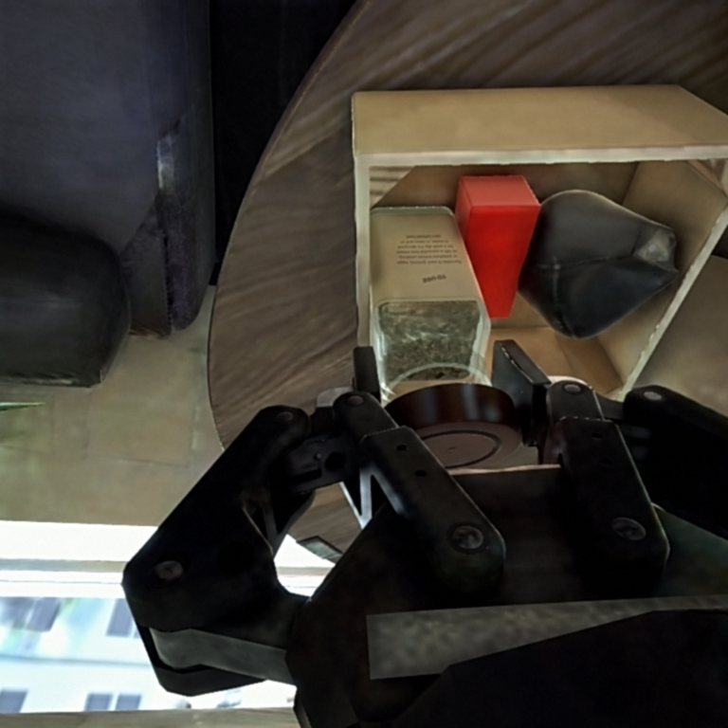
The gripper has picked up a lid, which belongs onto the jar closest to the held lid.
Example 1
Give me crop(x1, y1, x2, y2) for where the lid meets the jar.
crop(320, 330, 520, 530)
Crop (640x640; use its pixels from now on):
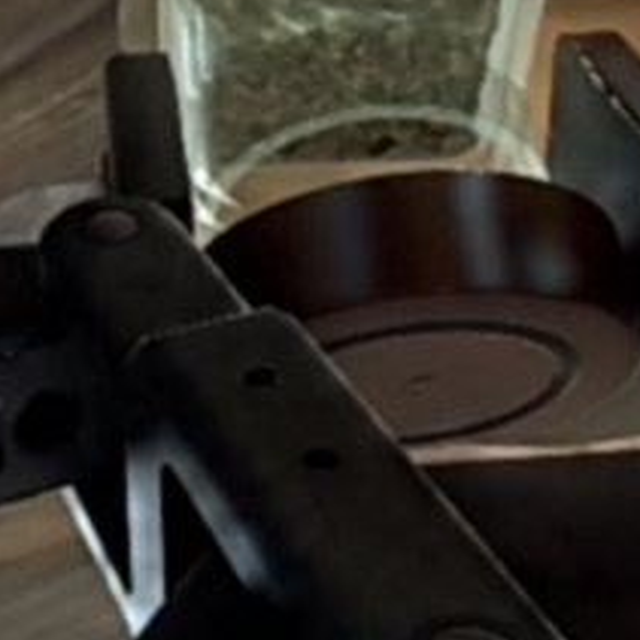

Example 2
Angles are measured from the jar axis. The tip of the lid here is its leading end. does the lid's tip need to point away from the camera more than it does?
yes

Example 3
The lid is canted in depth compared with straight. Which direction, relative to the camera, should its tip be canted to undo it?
Away from the camera

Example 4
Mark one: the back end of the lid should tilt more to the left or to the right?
right

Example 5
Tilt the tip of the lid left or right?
Left

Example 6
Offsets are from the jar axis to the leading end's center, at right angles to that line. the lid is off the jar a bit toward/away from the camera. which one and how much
toward, 3 mm

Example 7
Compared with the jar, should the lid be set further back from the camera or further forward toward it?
Further back
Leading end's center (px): (396, 276)
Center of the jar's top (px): (372, 229)
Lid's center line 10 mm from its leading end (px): (411, 367)
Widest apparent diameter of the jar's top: 358 px
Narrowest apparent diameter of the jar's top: 227 px
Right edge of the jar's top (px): (554, 197)
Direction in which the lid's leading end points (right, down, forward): [-0.05, -0.84, 0.54]
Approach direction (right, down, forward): [-0.04, -0.71, 0.70]
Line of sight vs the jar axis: 51°
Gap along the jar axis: 9 mm
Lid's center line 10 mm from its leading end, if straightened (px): (412, 356)
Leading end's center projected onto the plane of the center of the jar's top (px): (384, 211)
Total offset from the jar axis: 3 mm
